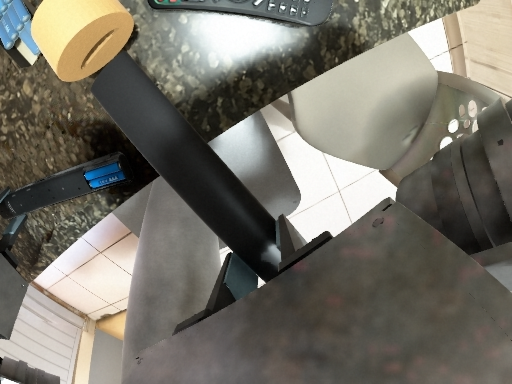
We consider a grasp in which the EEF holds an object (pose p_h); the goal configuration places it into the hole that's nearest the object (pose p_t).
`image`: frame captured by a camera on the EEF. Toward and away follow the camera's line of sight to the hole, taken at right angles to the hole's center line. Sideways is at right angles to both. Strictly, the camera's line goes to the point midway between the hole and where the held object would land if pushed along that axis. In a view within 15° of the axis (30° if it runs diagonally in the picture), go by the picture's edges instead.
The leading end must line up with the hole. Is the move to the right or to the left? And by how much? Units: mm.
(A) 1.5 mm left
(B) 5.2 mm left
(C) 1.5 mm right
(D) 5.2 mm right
D

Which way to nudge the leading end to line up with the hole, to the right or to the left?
right

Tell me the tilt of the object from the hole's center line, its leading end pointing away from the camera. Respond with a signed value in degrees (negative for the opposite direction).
4.9

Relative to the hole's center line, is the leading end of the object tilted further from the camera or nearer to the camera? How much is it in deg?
4.9° further

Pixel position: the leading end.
(104, 71)

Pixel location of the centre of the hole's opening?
(96, 48)

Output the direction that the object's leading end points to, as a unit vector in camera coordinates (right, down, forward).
[-0.64, -0.73, -0.23]

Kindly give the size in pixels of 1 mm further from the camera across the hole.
0.7

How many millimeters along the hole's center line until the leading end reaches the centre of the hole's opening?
17.9 mm

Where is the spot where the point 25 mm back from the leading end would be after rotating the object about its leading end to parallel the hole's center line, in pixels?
(125, 96)

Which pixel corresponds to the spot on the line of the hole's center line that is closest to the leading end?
(109, 65)

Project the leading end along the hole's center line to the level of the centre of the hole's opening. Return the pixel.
(91, 54)
